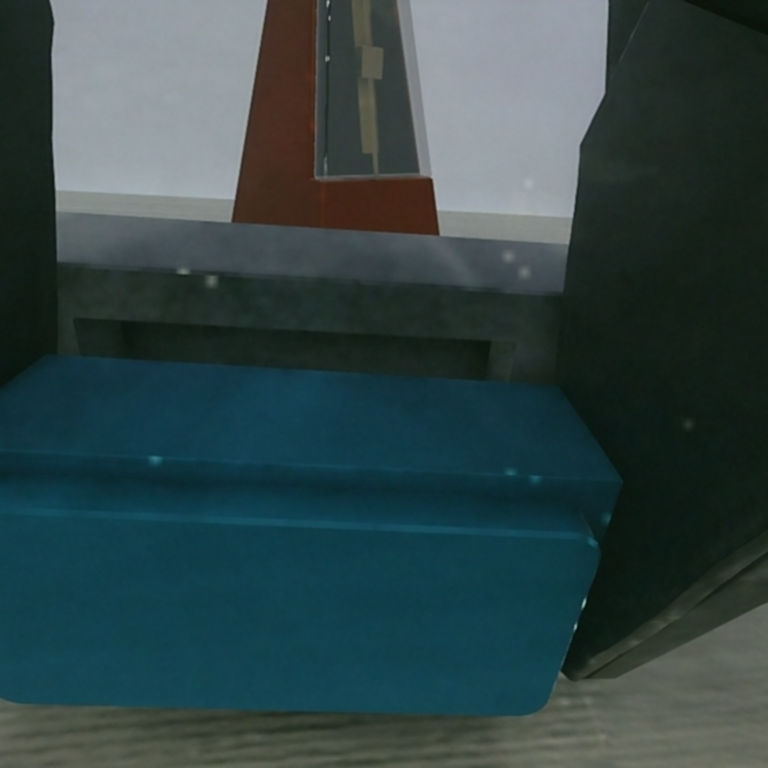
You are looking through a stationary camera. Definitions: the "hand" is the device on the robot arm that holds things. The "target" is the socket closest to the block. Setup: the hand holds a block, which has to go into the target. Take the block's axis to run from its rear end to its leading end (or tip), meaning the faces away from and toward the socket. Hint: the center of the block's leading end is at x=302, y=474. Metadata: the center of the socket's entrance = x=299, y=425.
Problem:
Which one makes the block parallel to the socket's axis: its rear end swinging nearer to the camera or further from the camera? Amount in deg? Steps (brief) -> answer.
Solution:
If it were straight, the block would be seen about 38° from end-on
It's seen about 38° from end-on
Its rear end leans 38 - 38 = 0°
Answer: 0°

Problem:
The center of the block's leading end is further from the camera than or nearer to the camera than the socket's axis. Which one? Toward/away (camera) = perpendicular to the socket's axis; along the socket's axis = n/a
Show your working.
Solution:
Leading end at x=302, y=474, socket at x=299, y=425
Gap along the axis ≈ 15.9 mm
Pushed straight in, it lands at x=314, y=413
Its miss has a component of 14.9 px nearer to the camera
Scale that way ≈ 5.22 px/mm
Offset = 14.9 / 5.22 = 2.9 mm
Answer: nearer

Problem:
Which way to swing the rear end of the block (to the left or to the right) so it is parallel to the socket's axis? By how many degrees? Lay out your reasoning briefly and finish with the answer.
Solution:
Leading end at x=302, y=474
20 mm back along its center line: x=280, y=594
If it were straight, that would be at x=279, y=595
The difference has a component of 0.7 px to the right
At about 9.87 px/mm, that's 0.7 / 9.87 = 0.1 mm
Its rear end leans asin(0.1 / 20) = 0° that way
Answer: 0°

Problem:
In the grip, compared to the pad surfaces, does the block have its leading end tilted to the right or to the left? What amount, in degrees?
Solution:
1° right

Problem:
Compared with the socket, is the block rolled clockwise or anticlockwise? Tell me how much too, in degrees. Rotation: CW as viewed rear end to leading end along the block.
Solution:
1° clockwise

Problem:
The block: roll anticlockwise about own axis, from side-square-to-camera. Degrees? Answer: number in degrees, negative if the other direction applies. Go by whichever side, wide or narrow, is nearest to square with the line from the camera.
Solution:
8
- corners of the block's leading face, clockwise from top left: x=32, y=352, x=560, y=384, x=512, y=569, x=80, y=551
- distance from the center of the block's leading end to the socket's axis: 3.4 mm
